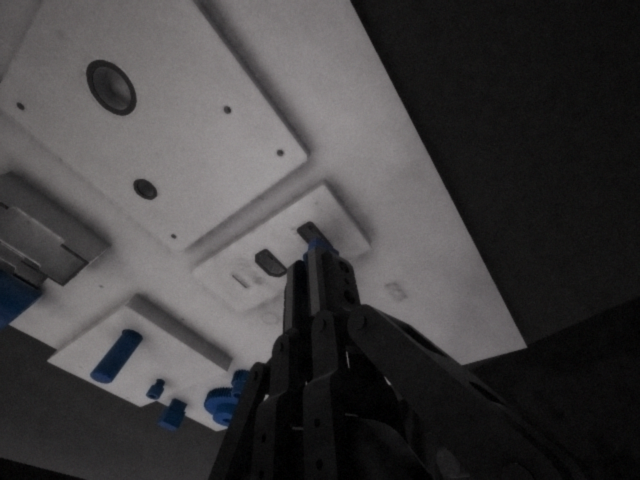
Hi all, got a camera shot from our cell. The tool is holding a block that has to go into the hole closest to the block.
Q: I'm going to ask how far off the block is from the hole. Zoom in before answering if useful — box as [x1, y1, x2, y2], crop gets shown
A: [270, 180, 370, 280]
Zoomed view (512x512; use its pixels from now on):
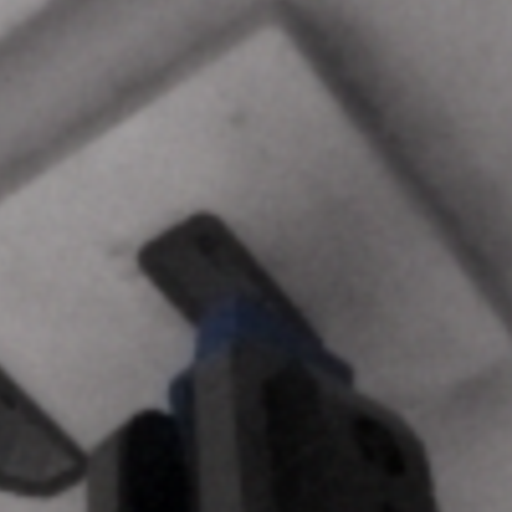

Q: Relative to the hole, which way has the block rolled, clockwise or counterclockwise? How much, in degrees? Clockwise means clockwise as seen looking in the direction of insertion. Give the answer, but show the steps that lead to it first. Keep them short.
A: Across its leading end, its midline runs from (218, 301) to (335, 383)
Matched to the hole, that would run from (229, 293) to (323, 390)
So it's rolled about 12° counterclockwise
=> Counterclockwise, 12°

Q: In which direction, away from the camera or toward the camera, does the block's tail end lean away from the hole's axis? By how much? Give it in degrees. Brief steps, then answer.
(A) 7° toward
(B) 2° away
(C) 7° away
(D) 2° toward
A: If it were straight, the block would be seen about 36° from end-on
It's seen about 43° from end-on
Its tail end leans 43 - 36 = 7° away from the camera, so its leading end points toward the camera
=> C

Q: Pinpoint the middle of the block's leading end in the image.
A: (278, 343)

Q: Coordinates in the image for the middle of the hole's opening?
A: (231, 302)

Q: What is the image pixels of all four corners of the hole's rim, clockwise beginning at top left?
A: (154, 259), (206, 228), (305, 345), (254, 372)

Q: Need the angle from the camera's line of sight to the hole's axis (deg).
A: 35°

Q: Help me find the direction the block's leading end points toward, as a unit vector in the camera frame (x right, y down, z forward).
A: [0.06, -0.66, 0.75]

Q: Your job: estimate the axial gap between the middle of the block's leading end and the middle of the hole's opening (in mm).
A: 7.8 mm

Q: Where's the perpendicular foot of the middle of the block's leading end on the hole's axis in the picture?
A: (225, 341)

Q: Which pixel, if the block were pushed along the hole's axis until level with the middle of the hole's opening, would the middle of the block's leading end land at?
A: (282, 304)
